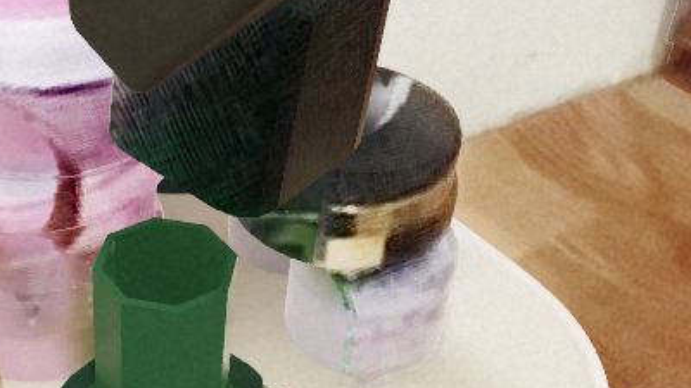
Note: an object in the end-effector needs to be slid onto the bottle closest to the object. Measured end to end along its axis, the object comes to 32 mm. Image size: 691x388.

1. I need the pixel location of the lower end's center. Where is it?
[235, 133]

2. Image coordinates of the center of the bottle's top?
[165, 262]

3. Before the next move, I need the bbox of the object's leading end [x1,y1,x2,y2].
[89, 54, 375, 230]

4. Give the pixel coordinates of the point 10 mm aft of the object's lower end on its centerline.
[244, 75]

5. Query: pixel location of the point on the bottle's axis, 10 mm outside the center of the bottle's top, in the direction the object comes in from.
[167, 213]

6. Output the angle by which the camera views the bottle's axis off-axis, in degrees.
49.3

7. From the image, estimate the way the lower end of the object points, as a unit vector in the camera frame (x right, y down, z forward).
[-0.11, 0.76, 0.64]

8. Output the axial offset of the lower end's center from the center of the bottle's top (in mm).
29

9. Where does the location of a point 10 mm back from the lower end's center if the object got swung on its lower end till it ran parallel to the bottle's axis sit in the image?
[240, 72]

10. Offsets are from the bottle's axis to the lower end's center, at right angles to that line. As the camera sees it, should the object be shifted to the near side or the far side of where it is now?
the far side

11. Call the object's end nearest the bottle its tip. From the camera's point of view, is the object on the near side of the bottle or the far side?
The near side.

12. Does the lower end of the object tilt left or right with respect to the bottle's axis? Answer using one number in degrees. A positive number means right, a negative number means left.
-3.4

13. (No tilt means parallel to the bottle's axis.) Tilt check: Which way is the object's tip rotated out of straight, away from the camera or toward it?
The tip is rotated 2.9° away from the camera.

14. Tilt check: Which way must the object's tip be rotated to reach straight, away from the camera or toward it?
The tip must be rotated 2.9° toward the camera.

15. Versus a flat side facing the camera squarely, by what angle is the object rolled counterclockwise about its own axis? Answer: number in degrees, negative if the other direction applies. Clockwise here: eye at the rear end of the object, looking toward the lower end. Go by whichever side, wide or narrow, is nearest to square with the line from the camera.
-34.2
